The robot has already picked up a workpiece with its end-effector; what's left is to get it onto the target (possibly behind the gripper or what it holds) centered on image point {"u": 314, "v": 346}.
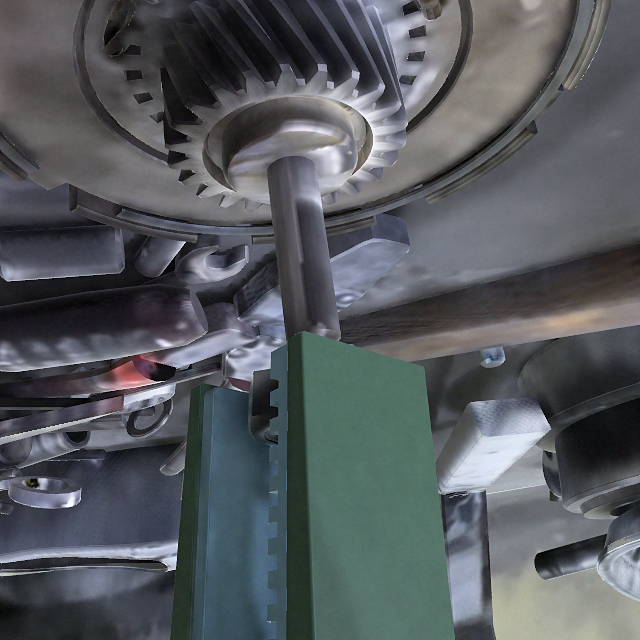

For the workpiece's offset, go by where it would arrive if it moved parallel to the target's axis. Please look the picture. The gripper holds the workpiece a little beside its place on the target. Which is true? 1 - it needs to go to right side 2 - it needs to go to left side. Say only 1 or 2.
1
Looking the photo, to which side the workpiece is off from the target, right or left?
Left
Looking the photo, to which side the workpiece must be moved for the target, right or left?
Right
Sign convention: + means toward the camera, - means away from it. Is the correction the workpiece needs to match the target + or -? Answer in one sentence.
The correction is -.
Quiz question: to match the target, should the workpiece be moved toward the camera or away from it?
Away from it
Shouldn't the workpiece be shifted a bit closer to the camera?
No
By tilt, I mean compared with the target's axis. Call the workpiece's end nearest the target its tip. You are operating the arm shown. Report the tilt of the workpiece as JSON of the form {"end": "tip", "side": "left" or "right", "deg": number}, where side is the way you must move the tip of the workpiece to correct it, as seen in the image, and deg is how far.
{"end": "tip", "side": "left", "deg": 6.9}
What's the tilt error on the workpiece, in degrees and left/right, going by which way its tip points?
6.9° right
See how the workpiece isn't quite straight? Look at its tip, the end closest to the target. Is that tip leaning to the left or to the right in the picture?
Right
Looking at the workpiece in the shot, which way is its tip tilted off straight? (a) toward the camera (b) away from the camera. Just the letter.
b
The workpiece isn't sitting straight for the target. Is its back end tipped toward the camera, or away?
Toward
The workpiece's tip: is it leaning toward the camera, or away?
away
